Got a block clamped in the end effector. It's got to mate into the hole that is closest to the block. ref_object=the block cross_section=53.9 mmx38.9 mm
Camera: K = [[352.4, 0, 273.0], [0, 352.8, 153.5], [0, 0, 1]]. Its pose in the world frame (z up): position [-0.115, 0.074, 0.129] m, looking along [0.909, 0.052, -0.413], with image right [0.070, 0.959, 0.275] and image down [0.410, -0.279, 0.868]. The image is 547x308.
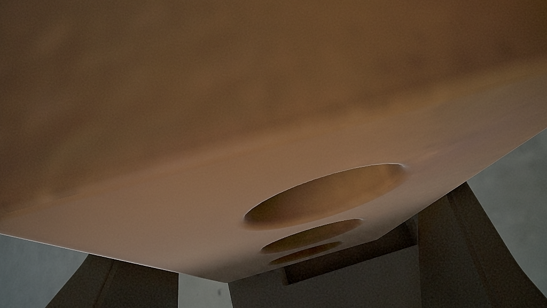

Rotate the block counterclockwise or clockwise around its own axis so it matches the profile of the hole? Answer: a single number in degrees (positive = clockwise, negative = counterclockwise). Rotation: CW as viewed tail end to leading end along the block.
-0.6

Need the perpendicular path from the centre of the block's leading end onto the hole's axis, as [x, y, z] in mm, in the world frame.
[-2.0, 15.4, 4.2]

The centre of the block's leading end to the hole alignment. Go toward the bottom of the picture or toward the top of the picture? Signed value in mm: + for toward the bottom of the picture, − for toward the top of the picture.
-0.3
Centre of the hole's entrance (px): [334, 214]
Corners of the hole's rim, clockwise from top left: [257, 190], [381, 148], [424, 242], [283, 286]
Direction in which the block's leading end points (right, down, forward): [0.04, 0.38, 0.93]
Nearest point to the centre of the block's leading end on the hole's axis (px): [332, 202]
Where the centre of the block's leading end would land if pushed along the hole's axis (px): [294, 217]
